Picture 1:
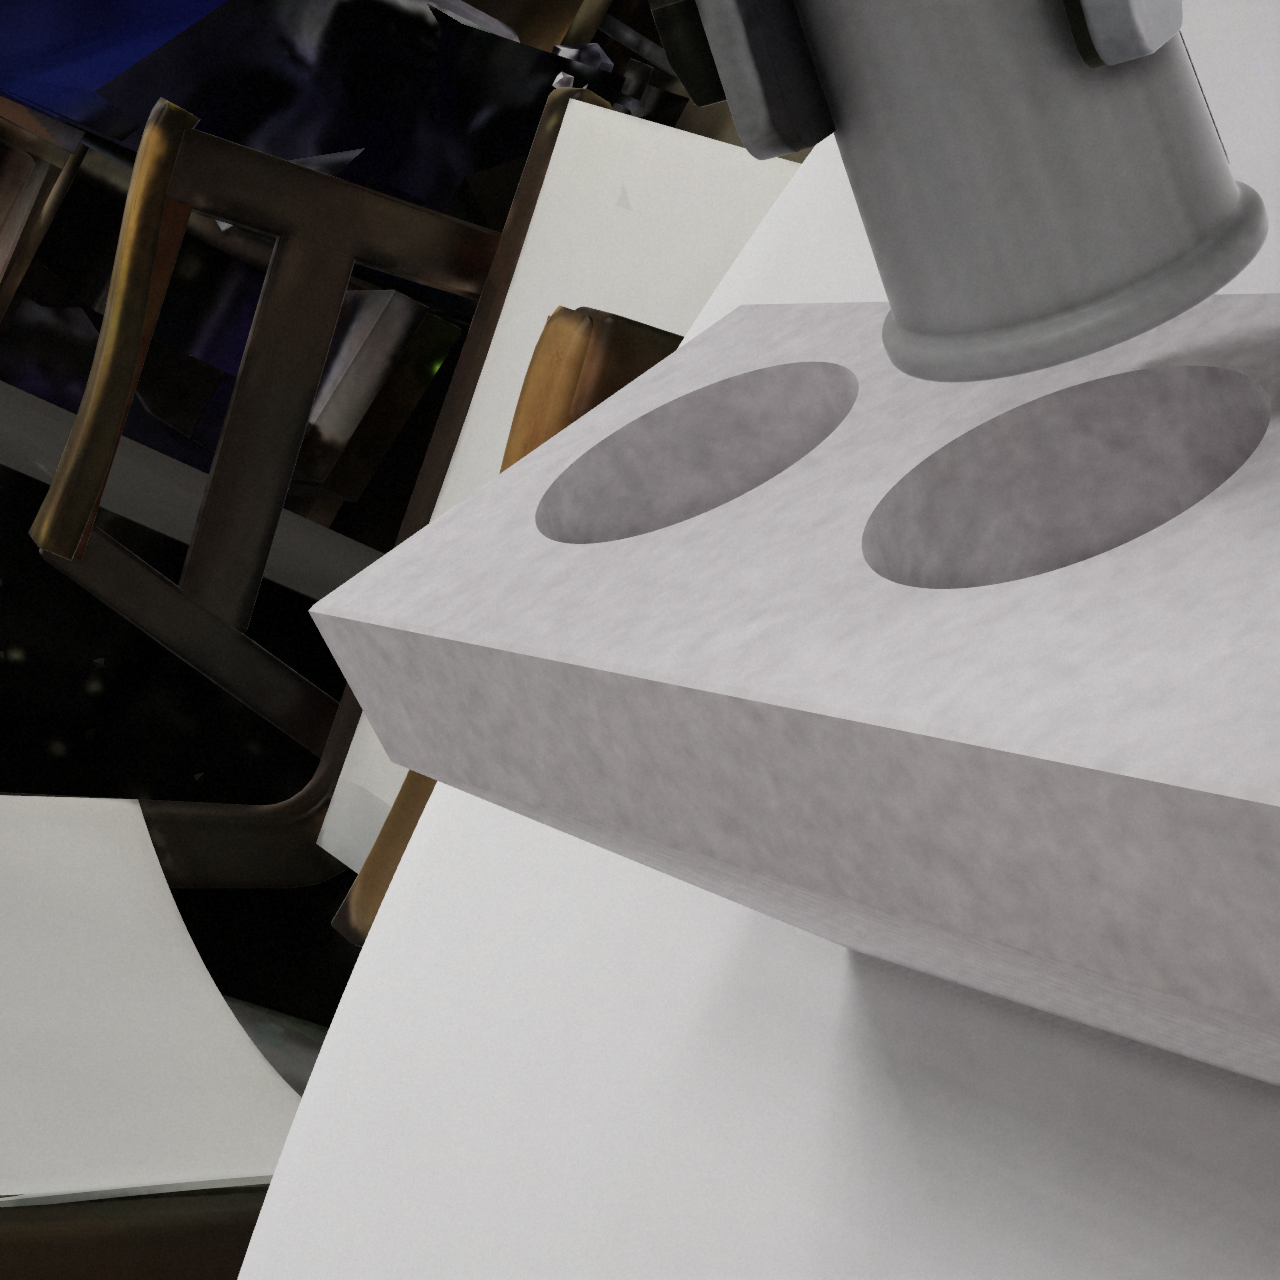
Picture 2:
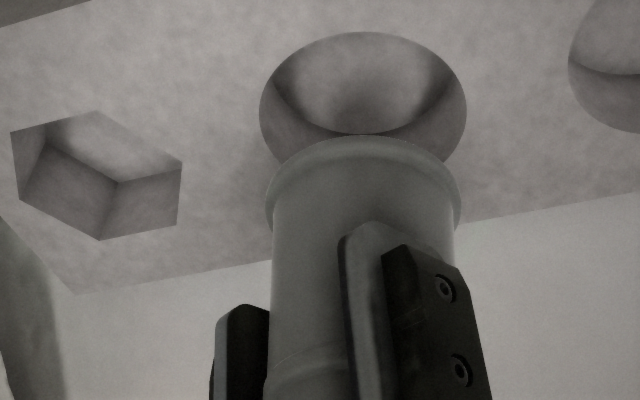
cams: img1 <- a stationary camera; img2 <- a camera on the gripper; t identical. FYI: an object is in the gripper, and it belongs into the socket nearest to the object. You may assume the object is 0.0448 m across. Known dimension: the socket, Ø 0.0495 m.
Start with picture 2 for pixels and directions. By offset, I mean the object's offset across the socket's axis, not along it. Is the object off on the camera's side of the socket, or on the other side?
the other side
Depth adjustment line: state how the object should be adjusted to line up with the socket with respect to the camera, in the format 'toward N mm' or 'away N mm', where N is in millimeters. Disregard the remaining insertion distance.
toward 9.9 mm
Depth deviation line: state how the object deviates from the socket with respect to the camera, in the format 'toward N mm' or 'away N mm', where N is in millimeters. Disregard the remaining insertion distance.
away 9.9 mm
